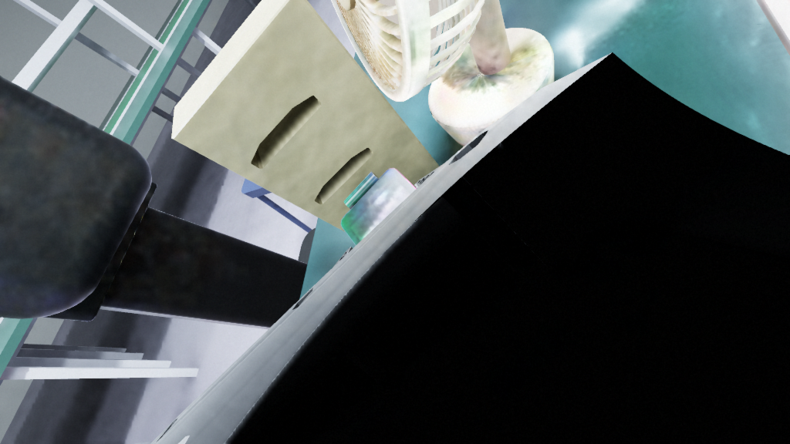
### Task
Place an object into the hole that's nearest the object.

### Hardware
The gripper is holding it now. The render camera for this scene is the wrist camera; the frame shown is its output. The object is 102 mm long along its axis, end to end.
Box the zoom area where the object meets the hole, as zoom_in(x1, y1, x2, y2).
zoom_in(290, 70, 440, 220)
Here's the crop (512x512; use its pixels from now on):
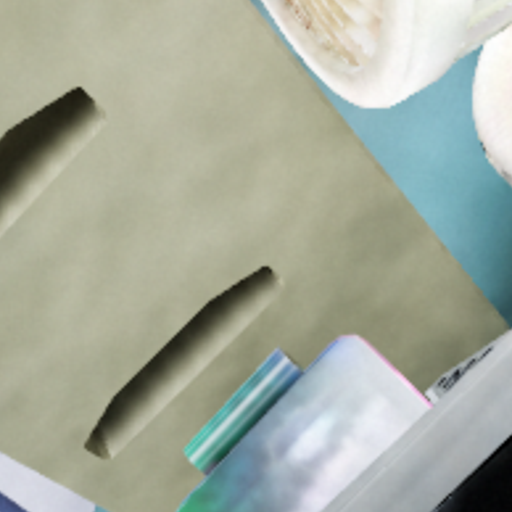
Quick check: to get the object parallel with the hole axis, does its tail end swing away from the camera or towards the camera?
Towards
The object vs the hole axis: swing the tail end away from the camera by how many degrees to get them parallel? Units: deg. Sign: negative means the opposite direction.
-11
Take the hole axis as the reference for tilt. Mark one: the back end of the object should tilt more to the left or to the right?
left
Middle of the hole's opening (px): [178, 362]
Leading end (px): [235, 400]
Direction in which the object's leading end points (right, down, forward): [-0.59, -0.66, 0.47]
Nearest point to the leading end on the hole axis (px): [207, 411]
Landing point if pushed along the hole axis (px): [205, 353]
